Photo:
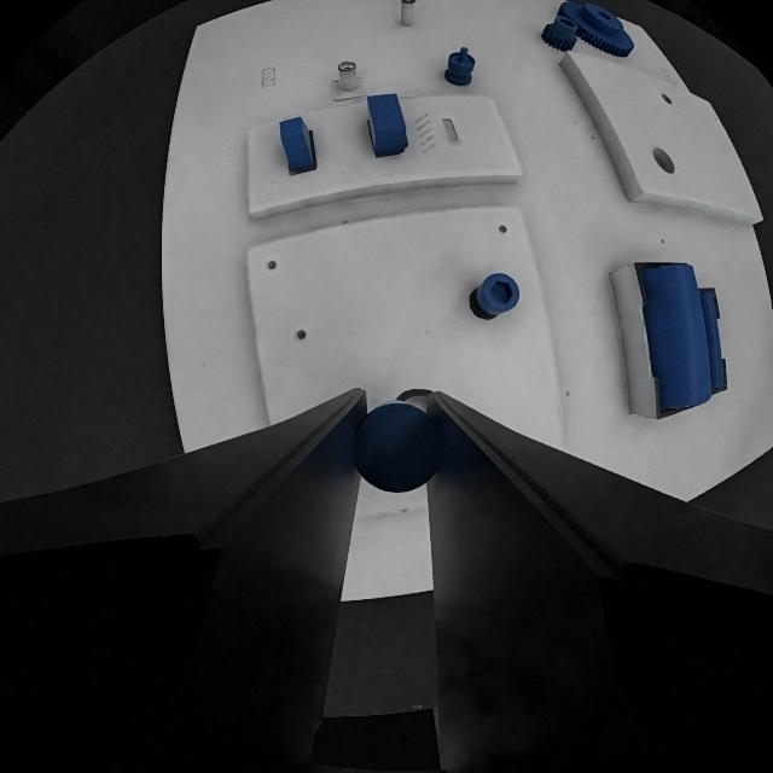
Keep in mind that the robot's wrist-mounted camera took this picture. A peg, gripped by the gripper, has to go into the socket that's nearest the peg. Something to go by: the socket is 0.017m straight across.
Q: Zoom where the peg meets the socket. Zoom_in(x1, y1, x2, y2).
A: zoom_in(340, 380, 490, 530)
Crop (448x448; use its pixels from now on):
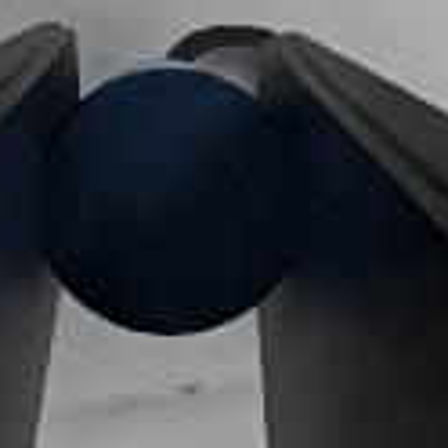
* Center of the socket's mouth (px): [236, 116]
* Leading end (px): [162, 133]
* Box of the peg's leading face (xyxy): [88, 58, 237, 206]
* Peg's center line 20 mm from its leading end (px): [164, 153]
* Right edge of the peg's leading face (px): [237, 132]
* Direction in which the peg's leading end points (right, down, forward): [0.02, 0.03, 1.00]
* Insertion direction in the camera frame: [0.00, -0.04, 1.00]
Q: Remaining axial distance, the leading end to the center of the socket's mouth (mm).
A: Hard to tell from nearly end-on: probably 3 to 16 mm. A side view would settle it.
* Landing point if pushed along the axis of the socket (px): [160, 116]
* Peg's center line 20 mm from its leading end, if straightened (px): [167, 169]
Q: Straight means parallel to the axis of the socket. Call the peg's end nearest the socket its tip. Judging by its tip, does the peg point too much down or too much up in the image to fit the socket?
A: down
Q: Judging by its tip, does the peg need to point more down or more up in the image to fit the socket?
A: up
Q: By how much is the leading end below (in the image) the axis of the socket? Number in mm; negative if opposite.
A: 0
